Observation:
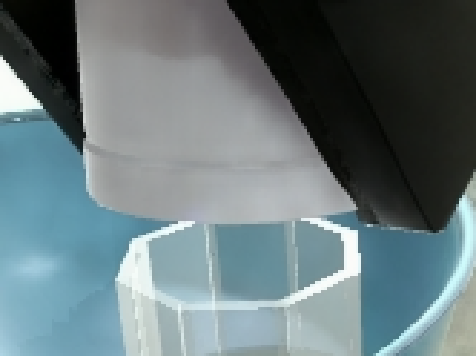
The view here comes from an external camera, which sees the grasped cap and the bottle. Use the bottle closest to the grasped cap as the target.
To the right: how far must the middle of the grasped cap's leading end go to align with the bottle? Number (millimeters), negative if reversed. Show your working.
Lower end at (248, 183), bottle at (241, 254)
Gap along the axis ≈ 6.5 mm
Pushed straight on, it lands at (253, 247)
Its miss has a component of 12.6 px to the right
Scale that way ≈ 10.53 px/mm
Offset = 12.6 / 10.53 = 1.2 mm
Answer: -1.2
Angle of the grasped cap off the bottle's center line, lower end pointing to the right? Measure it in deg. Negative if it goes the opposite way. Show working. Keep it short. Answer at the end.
Lower end at (248, 183)
10 mm back along its center line: (244, 74)
If it were straight, that would be at (241, 76)
The difference has a component of 3.5 px to the right
At about 11.23 px/mm, that's 3.5 / 11.23 = 0.3 mm
Its rear end leans asin(0.3 / 10) = 2° that way, so its lower end points to the left
Answer: -2
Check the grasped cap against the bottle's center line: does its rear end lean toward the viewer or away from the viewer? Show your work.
If it were straight, the grasped cap would be seen about 70° from end-on
It's seen about 77° from end-on
Its rear end leans 77 - 70 = 7° away from the viewer, so its lower end points toward the viewer
Answer: Away
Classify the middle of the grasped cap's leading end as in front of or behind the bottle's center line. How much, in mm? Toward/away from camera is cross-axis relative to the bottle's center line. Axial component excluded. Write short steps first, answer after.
Lower end at (248, 183), bottle at (241, 254)
Gap along the axis ≈ 6.5 mm
Pushed straight on, it lands at (253, 247)
Its miss has a component of 6.4 px away from the viewer
Scale that way ≈ 4.18 px/mm
Offset = 6.4 / 4.18 = 1.5 mm
Answer: Behind, 1.5 mm
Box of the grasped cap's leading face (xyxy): [88, 151, 405, 225]
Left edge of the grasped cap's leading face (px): (89, 188)
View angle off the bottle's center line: 66°
